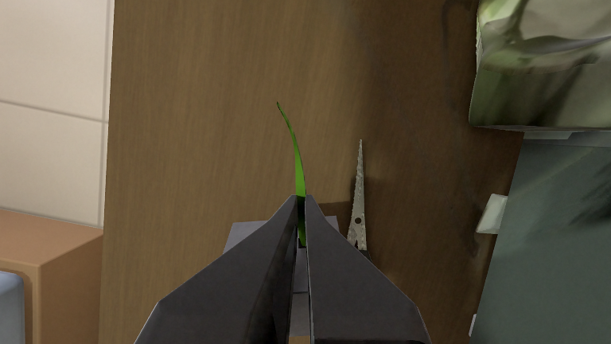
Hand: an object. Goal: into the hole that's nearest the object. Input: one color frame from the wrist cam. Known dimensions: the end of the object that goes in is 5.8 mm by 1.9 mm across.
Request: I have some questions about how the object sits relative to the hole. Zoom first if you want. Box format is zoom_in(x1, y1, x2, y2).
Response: zoom_in(260, 200, 360, 300)
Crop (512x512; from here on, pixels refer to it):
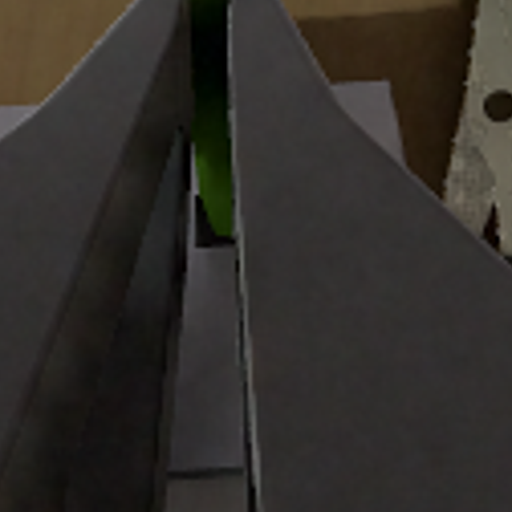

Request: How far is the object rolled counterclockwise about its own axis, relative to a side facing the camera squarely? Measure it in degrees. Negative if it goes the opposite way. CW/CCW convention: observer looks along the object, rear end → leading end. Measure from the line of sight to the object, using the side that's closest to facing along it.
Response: -12.7
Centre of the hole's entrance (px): [244, 217]

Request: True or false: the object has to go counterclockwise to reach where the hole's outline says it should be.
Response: True.

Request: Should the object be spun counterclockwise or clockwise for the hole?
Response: Counterclockwise
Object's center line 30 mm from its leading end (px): [207, 26]
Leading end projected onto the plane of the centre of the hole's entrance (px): [227, 241]
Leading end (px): [226, 228]

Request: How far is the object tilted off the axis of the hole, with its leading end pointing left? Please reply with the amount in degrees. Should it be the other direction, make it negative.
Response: 0.6
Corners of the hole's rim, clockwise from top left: [194, 194], [292, 188], [297, 241], [194, 248]

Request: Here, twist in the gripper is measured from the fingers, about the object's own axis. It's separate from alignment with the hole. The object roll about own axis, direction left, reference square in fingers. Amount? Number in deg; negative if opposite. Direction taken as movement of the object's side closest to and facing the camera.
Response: 7.0

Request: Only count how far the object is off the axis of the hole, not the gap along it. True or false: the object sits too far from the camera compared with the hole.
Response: False
